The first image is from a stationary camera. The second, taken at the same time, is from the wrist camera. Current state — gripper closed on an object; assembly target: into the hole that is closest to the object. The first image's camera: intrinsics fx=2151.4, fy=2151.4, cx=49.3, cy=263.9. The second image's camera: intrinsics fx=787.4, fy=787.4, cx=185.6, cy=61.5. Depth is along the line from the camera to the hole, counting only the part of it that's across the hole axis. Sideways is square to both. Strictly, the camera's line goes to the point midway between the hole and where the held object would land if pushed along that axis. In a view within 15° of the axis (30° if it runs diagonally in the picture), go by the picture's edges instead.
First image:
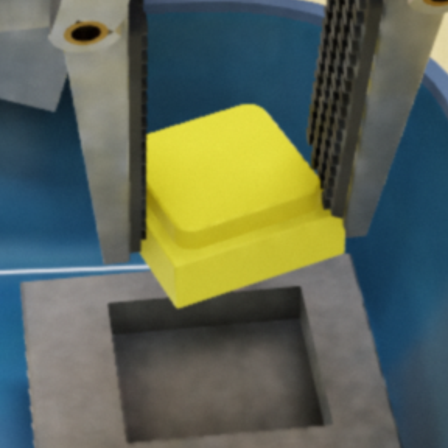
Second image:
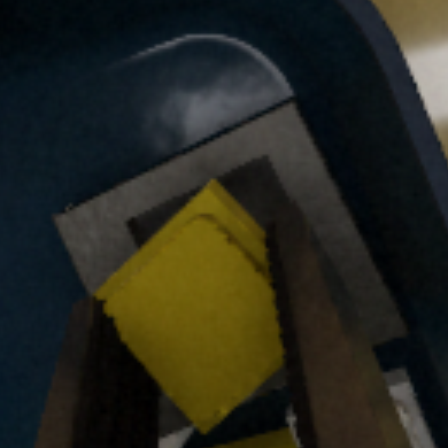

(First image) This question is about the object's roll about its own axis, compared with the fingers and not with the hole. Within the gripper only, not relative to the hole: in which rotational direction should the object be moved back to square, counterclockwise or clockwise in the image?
Clockwise
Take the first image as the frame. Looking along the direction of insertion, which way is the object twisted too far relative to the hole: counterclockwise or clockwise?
counterclockwise
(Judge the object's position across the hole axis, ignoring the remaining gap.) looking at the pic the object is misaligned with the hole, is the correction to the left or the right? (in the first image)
to the left
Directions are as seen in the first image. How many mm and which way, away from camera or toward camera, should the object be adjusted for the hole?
1.4 mm toward the camera.
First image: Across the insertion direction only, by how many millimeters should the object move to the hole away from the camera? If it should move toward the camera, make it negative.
-1.4 mm
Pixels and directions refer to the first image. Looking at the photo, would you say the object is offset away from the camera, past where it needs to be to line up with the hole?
Yes
